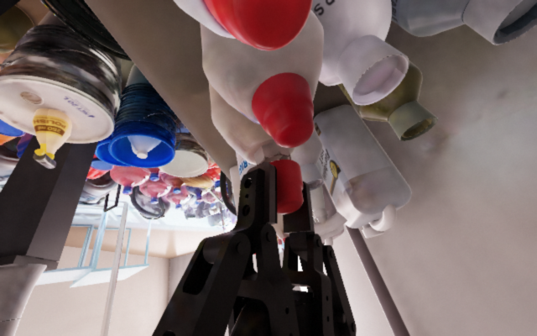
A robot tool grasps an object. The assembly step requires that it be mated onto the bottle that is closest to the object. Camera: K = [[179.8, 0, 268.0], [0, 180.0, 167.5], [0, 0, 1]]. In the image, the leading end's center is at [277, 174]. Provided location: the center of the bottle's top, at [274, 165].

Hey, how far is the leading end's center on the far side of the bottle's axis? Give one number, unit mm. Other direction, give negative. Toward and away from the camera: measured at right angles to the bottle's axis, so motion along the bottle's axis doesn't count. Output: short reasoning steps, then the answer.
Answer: Leading end at [277, 174], bottle at [274, 165]
Gap along the axis ≈ 9.1 mm
Pushed straight on, it lands at [274, 164]
Its miss has a component of 0.1 px towards the camera
Scale that way ≈ 0.66 px/mm
Offset = 0.1 / 0.66 = 0.2 mm
Answer: -0.2
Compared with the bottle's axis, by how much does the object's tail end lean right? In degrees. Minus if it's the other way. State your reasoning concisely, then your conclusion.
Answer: Leading end at [277, 174]
20 mm back along its center line: [285, 197]
If it were straight, that would be at [285, 199]
The difference has a component of 0.8 px right
At about 1.46 px/mm, that's 0.8 / 1.46 = 0.5 mm
Its tail end leans asin(0.5 / 20) = 1° that way, so its leading end points left
Answer: 1
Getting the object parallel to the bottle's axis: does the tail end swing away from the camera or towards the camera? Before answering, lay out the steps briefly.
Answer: Leading end at [277, 174]
20 mm back along its center line: [285, 197]
If it were straight, that would be at [285, 199]
The difference has a component of 1.5 px towards the camera
At about 0.5 px/mm, that's 1.5 / 0.5 = 3.0 mm
Its tail end leans asin(3.0 / 20) = 9° that way, so its leading end points away from the camera
Answer: away
